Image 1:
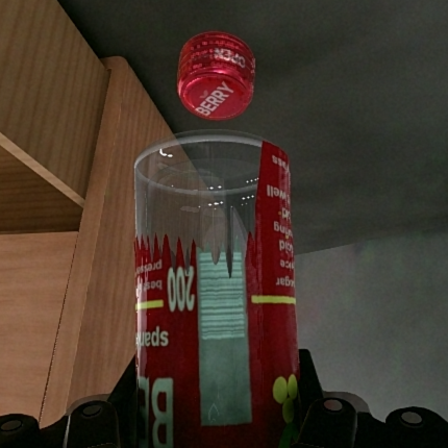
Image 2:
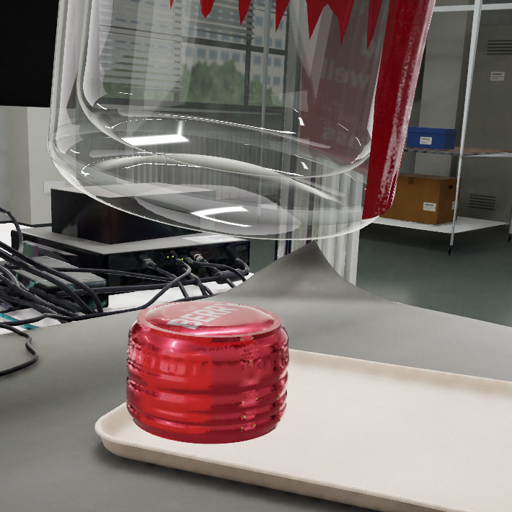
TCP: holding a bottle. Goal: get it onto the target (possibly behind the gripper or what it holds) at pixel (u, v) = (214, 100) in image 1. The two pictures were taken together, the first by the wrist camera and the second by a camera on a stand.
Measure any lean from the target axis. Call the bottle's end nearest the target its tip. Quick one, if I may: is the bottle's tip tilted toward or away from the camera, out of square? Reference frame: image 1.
Toward
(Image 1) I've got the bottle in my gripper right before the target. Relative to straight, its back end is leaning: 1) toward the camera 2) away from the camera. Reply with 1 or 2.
2
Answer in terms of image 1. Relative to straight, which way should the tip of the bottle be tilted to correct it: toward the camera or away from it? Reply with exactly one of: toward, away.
away
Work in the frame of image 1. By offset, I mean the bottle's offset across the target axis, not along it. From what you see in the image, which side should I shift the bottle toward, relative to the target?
The left
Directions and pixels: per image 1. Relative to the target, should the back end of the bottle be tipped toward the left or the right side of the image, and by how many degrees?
Toward the left side, 6 degrees
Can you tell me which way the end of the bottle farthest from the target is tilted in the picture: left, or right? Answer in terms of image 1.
Right
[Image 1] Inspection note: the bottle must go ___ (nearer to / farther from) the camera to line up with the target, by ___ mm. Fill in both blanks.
Nearer to, 4.9 mm
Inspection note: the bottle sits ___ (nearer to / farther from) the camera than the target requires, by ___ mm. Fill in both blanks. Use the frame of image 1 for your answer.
Farther from, 4.9 mm
